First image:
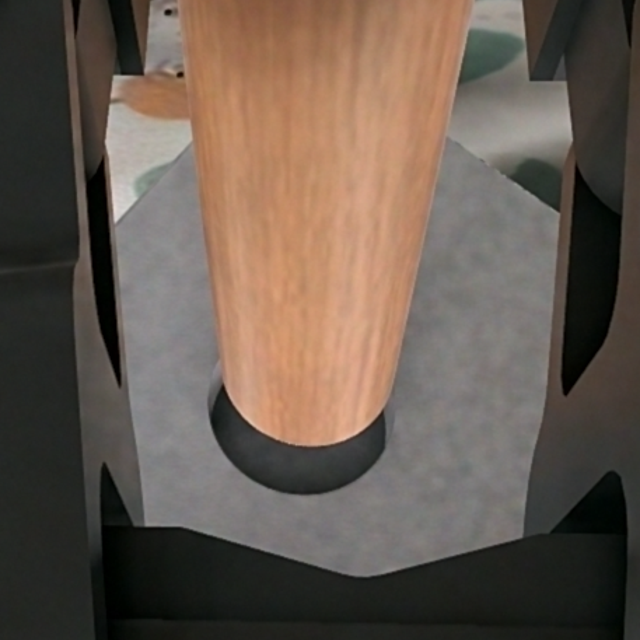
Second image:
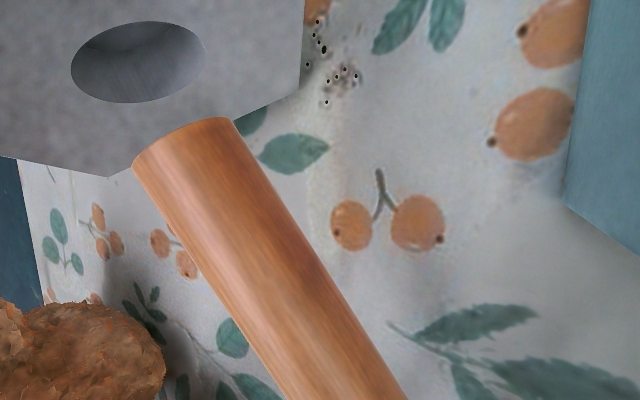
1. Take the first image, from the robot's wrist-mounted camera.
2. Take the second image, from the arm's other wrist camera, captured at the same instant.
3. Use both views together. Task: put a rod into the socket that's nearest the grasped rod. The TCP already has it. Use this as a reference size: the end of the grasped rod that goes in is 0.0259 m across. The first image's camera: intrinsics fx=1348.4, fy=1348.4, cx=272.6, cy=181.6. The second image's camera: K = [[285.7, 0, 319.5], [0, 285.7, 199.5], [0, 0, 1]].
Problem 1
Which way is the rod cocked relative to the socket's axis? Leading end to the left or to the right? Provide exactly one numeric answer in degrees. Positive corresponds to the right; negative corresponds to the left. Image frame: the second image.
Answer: -6
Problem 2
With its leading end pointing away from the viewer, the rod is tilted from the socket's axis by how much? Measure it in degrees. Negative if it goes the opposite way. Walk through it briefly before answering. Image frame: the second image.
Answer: If it were straight, the rod would be seen about 70° from end-on
It's seen about 74° from end-on
Its tail end leans 74 - 70 = 4° away from the viewer, so its leading end points toward the viewer
Answer: -4
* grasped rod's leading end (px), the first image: [307, 364]
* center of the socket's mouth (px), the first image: [301, 401]
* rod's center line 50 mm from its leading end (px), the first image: [317, 186]
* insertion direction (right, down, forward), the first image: [-0.02, 0.42, 0.91]
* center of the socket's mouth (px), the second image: [146, 68]
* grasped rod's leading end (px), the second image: [184, 144]
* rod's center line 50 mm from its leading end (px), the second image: [292, 309]
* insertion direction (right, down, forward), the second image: [-0.46, -0.89, 0.00]
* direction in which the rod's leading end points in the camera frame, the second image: [-0.52, -0.85, -0.09]
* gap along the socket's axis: 21.1 mm
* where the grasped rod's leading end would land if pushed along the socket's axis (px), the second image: [145, 68]
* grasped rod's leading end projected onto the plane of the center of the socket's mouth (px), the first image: [302, 403]
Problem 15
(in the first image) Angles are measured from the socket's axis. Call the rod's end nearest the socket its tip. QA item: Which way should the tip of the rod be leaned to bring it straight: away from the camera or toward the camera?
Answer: The tip should be leaned 7° away from the camera.
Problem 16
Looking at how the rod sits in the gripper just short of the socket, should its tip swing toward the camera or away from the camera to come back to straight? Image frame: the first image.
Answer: Its tip should swing 7° away from the camera.
